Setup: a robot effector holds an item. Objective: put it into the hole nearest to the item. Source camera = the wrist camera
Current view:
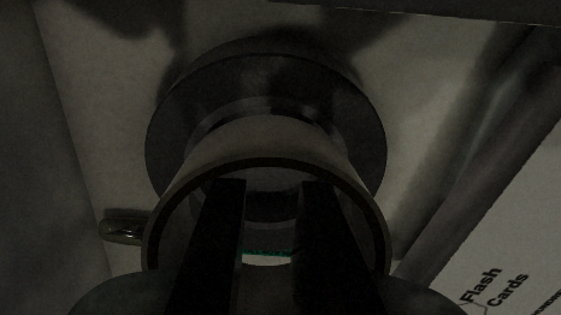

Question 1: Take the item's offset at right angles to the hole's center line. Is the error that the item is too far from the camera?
No

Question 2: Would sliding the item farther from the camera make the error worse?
No

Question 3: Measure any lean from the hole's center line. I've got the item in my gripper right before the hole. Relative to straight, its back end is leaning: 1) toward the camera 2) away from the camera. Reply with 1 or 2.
1

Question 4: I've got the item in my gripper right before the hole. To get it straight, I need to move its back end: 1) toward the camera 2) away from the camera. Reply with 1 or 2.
2
